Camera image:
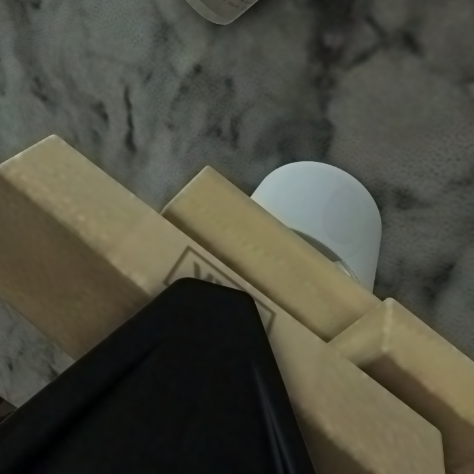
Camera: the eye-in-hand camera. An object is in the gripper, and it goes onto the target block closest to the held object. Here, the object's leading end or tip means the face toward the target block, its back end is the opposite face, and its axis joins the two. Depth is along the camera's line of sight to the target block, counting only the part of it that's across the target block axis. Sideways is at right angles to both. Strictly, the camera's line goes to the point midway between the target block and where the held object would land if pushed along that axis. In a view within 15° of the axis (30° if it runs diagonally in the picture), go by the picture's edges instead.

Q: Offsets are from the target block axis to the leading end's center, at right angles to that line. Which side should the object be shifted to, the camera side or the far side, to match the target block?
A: The far side, 11.9 mm.
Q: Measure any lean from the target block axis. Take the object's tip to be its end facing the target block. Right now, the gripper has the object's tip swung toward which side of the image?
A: Left
